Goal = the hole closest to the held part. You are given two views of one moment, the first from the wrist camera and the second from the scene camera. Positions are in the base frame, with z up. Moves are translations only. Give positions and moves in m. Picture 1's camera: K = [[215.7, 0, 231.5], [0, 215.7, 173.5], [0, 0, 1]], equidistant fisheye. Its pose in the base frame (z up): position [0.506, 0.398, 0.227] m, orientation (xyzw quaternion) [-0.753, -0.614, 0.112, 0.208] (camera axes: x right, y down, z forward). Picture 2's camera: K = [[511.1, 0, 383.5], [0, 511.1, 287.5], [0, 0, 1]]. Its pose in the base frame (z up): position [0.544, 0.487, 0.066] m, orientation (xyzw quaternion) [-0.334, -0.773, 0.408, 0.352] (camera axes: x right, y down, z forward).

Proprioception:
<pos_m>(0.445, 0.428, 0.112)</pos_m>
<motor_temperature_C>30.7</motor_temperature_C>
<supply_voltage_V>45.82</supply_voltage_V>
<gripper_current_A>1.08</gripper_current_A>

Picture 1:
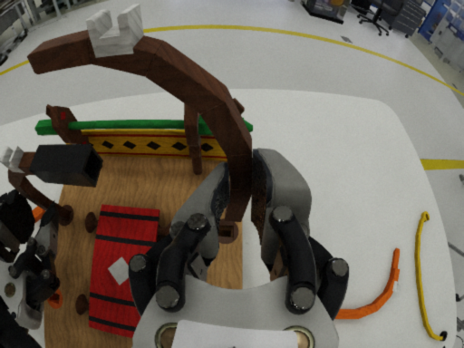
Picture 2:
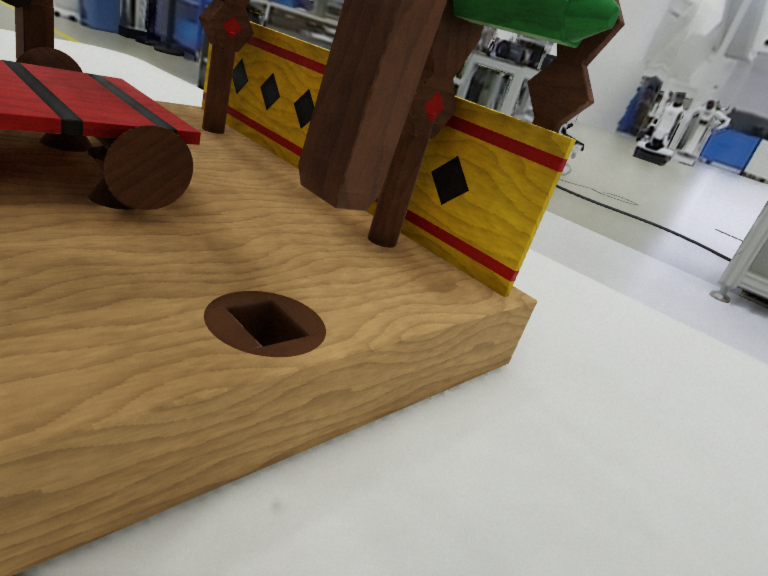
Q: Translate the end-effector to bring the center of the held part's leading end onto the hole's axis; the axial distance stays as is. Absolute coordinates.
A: (0.450, 0.422, 0.112)
